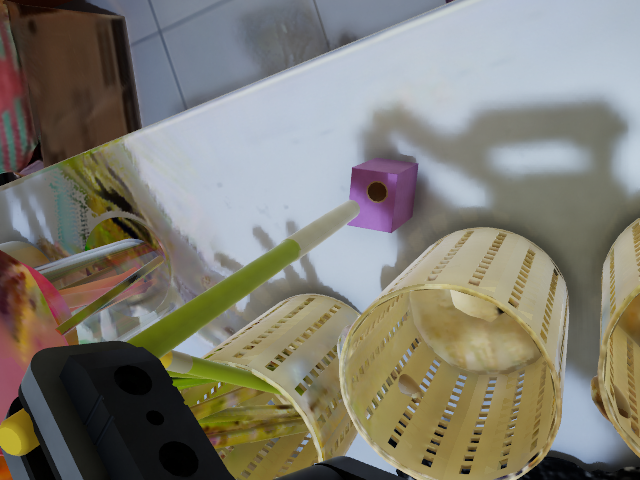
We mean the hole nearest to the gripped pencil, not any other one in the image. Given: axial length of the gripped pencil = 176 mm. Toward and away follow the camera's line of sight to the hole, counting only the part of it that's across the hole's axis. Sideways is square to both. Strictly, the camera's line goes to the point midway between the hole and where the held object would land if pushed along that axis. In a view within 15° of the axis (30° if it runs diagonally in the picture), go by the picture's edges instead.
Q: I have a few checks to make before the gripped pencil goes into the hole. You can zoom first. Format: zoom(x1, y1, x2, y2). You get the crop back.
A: zoom(320, 130, 440, 250)
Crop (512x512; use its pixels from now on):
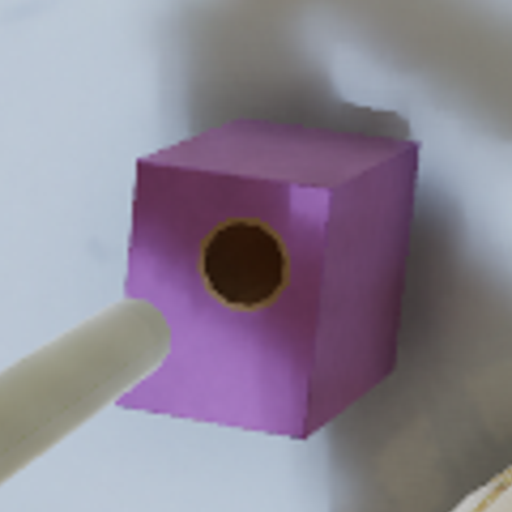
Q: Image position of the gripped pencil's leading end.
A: (138, 332)
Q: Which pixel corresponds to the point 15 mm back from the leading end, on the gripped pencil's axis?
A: (85, 369)
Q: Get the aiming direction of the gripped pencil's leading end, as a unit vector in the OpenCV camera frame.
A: [0.36, -0.26, 0.90]
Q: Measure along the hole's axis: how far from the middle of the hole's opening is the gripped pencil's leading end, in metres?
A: 0.0467 m
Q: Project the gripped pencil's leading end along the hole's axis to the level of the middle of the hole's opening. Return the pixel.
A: (285, 250)
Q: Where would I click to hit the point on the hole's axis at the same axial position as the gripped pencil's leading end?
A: (91, 348)
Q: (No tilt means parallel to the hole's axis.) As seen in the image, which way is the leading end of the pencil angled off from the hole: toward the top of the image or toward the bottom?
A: top
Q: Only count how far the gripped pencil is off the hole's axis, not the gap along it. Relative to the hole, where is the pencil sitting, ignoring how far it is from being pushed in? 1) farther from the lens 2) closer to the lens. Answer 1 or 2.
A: 2
